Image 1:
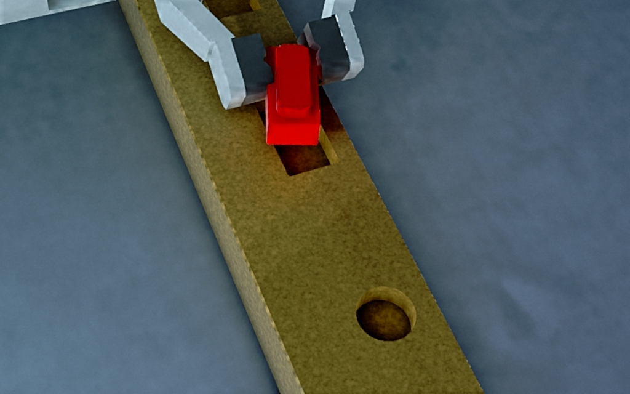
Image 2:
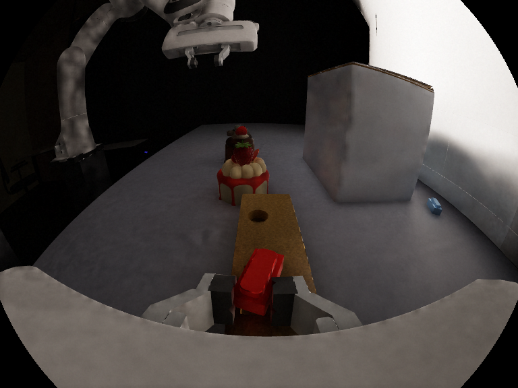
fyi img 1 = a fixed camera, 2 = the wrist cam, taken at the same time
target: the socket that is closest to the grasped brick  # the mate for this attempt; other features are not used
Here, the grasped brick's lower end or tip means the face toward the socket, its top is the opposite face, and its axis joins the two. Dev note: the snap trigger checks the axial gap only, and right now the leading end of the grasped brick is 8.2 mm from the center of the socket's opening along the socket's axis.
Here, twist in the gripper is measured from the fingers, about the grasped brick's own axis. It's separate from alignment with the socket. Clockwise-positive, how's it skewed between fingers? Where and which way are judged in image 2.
+19°

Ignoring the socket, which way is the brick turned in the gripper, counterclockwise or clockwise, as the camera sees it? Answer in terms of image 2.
It's turned clockwise in the gripper.

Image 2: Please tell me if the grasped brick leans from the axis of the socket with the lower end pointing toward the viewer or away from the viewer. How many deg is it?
Away, 1°

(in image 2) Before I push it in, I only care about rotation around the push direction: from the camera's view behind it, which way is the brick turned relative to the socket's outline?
Clockwise

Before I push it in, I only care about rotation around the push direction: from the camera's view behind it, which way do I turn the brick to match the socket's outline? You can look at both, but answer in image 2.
Counterclockwise

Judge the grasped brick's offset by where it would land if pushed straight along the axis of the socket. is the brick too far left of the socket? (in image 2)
no

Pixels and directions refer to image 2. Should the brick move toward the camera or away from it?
away

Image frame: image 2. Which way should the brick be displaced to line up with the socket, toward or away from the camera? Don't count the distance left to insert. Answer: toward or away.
away

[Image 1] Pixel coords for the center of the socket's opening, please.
(295, 129)

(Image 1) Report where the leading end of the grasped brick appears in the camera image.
(290, 105)

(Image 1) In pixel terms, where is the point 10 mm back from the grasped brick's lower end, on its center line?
(292, 84)

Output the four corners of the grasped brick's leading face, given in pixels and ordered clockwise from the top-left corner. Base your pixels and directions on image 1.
(264, 67), (313, 68), (318, 145), (266, 144)

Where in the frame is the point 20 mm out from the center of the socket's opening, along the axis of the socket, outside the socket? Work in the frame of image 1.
(299, 89)

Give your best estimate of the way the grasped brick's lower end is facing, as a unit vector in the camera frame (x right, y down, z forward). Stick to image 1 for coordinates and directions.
[-0.08, 0.56, 0.82]

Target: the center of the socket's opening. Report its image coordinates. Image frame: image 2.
(258, 288)

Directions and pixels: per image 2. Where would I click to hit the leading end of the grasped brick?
(259, 285)

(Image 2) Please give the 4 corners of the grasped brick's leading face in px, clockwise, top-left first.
(255, 260), (282, 267), (264, 316), (231, 305)

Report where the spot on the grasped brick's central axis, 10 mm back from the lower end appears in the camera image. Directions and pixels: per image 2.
(259, 273)

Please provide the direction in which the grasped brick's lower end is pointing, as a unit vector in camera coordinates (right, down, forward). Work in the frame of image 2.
[-0.01, 0.88, 0.48]

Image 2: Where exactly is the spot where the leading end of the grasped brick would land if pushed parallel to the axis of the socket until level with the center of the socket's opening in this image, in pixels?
(259, 293)

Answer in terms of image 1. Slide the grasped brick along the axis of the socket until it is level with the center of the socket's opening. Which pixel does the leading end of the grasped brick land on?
(289, 121)

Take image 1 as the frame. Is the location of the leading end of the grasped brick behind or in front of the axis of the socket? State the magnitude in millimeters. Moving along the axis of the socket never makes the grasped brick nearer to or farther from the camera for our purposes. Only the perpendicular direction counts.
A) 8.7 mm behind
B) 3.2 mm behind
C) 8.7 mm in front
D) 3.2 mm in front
B

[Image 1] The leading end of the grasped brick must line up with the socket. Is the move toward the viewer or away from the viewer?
Toward
